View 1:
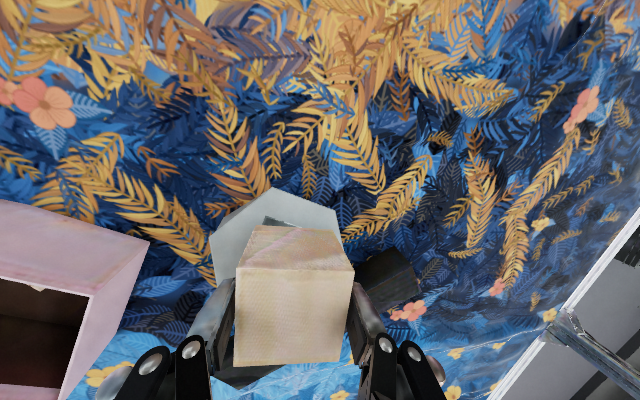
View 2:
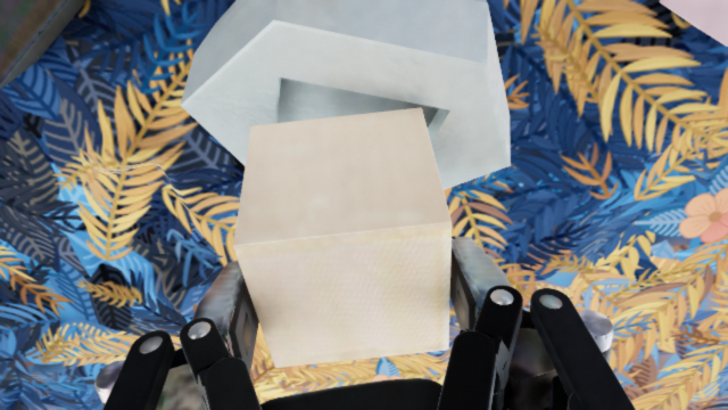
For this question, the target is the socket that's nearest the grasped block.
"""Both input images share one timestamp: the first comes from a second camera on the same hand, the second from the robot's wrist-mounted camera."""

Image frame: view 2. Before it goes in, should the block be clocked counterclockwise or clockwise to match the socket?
clockwise

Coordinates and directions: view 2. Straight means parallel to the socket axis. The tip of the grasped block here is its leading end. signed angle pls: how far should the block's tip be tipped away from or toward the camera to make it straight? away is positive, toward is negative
-25°

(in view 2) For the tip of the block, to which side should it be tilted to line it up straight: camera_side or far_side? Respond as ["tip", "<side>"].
["tip", "camera_side"]

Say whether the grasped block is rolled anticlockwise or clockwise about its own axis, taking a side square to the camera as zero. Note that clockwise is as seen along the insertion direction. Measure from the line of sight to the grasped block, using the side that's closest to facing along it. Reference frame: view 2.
Anticlockwise

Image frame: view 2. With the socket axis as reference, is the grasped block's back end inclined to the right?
Yes

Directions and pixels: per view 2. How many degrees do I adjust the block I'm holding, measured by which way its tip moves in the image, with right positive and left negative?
7°
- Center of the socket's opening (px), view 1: (286, 258)
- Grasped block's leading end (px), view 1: (292, 261)
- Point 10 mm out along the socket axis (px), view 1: (289, 260)
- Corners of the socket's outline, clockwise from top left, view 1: (265, 215), (325, 235), (307, 301), (239, 287)
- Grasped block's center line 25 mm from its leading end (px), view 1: (292, 281)
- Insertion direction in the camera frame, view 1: [-0.36, 0.14, 0.92]
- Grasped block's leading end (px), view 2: (345, 182)
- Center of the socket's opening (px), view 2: (351, 138)
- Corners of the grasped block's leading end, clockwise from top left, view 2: (250, 125), (421, 106), (424, 230), (282, 245)
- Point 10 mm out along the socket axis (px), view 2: (348, 160)
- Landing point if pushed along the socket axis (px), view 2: (351, 137)
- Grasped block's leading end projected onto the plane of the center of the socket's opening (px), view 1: (286, 258)

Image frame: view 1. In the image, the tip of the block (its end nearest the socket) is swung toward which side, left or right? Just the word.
right

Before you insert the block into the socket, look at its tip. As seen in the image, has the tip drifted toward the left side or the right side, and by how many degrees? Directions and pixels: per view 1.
The right side, 11 degrees
